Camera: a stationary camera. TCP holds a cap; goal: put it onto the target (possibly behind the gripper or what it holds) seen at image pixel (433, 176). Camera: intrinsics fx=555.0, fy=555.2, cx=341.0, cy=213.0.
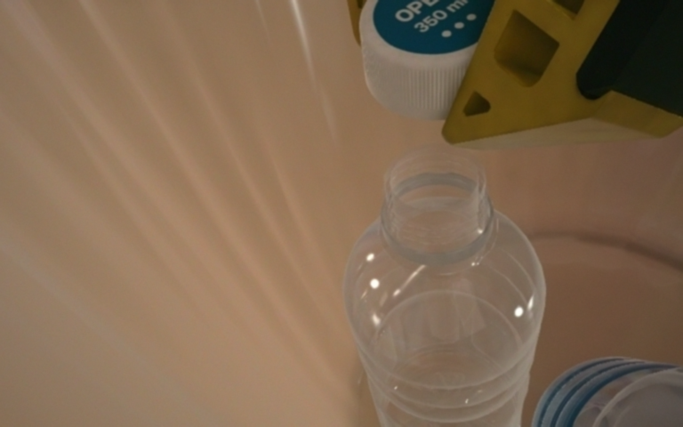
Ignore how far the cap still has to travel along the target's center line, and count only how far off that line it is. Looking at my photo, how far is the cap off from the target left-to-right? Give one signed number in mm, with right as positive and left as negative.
+2 mm

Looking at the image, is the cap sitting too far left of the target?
No

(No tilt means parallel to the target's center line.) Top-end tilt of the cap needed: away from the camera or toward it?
The top end needs tilting 9° away from the camera.

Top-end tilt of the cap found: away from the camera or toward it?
The top end is tilted 9° toward the camera.

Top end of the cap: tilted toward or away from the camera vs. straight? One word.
toward

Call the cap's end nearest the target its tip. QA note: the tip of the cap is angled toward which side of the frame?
Left

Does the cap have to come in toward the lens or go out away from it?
in

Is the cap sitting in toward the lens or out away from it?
out
